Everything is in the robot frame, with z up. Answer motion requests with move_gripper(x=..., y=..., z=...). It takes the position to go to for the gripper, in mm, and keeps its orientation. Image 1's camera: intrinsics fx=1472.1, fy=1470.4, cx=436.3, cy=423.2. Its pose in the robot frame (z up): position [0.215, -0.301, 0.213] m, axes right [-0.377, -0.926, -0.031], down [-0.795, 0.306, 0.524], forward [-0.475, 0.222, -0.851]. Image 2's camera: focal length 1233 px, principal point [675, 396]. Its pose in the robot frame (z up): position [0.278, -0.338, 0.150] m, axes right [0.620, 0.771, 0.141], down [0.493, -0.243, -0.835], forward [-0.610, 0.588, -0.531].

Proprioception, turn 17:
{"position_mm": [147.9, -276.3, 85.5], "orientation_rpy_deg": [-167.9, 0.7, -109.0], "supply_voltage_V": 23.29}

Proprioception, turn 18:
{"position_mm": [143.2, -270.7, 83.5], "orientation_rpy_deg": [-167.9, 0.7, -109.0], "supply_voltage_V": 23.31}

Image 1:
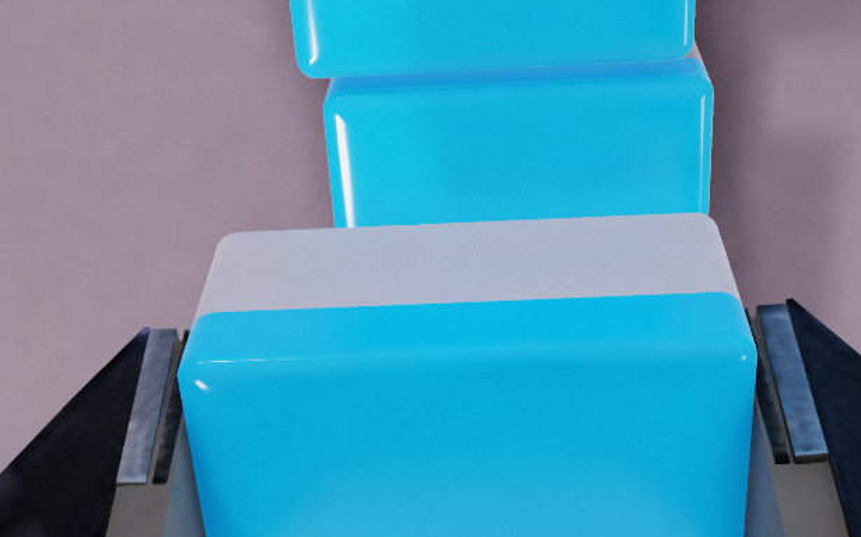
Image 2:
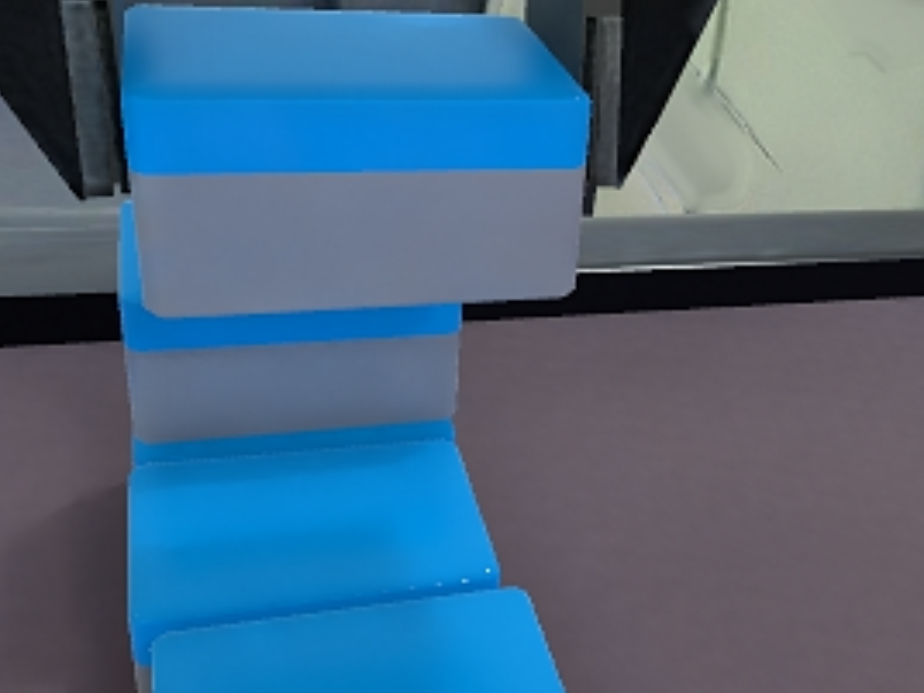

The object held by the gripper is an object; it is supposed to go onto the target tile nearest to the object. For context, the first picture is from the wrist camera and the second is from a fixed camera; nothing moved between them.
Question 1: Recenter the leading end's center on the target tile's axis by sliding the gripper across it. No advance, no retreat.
move_gripper(x=138.9, y=-275.5, z=83.5)
